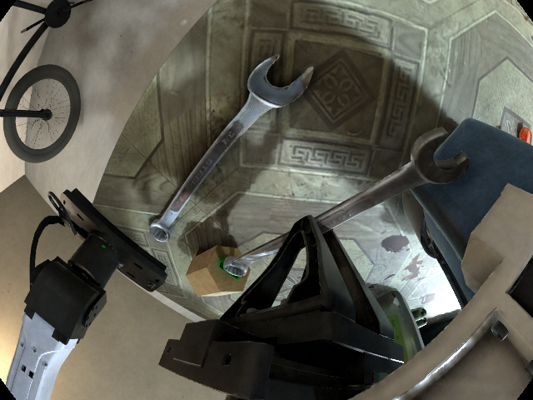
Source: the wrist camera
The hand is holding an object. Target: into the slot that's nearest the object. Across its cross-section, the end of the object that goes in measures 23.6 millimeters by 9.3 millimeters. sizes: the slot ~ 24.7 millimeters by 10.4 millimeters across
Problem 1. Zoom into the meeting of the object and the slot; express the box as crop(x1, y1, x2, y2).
crop(200, 200, 310, 310)
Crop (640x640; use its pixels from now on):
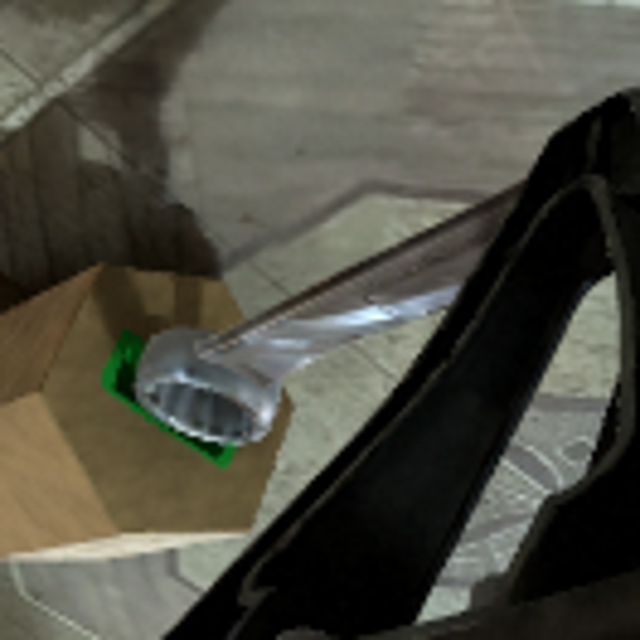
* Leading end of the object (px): (171, 401)
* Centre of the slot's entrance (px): (176, 400)
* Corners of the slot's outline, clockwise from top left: (132, 338), (238, 412), (219, 461), (110, 387)
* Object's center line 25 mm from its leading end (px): (252, 367)
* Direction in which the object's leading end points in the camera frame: [-0.63, 0.44, 0.64]
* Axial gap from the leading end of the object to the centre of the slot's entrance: 3 mm
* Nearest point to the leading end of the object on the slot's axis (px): (187, 397)
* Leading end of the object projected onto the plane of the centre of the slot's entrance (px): (160, 404)
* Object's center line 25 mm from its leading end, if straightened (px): (260, 370)
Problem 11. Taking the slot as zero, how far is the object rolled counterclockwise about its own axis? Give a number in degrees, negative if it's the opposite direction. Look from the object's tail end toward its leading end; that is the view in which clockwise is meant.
4
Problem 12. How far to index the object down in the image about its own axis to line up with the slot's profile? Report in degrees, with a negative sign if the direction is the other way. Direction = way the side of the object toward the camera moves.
-4
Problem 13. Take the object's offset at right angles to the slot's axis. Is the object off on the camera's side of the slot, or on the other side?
the camera's side
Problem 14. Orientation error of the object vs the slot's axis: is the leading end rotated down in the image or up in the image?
Down
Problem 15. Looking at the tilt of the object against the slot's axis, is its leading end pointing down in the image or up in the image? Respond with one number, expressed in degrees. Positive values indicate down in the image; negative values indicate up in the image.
2
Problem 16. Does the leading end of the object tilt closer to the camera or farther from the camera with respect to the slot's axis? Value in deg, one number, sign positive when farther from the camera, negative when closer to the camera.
3
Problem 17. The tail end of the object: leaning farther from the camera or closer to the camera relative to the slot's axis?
Closer
